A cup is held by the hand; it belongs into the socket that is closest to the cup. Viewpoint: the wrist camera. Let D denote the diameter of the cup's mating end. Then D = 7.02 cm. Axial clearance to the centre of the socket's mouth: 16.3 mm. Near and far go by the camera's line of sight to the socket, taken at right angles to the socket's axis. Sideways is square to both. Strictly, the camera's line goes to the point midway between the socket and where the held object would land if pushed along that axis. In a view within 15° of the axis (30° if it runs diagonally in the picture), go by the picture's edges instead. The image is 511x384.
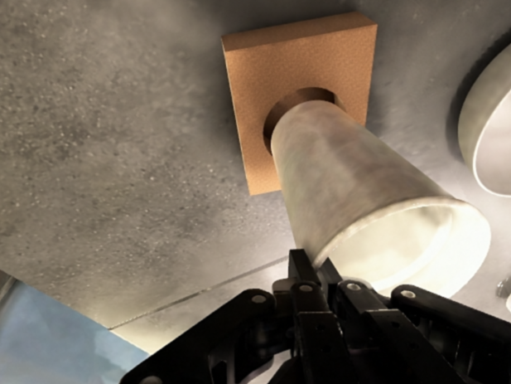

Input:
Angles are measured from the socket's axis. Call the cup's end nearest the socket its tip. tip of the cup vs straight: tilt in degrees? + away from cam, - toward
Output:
+3°
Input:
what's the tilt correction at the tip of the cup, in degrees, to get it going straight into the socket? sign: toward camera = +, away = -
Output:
+3°
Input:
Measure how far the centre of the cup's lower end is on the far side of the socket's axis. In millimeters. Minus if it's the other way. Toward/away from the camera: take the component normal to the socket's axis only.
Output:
-1.1
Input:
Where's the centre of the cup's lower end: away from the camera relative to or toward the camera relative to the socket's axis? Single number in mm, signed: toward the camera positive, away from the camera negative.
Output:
1.1
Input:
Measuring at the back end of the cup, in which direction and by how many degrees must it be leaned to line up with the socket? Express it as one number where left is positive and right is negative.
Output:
+3°
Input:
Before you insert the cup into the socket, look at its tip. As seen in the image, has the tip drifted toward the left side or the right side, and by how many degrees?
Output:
The left side, 3 degrees
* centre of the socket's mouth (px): x=305, y=129
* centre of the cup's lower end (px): x=309, y=138
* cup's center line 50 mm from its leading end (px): x=329, y=170
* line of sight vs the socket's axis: 33 degrees
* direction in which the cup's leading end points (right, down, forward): [-0.17, -0.63, 0.76]
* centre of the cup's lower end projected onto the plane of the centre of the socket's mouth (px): x=304, y=129
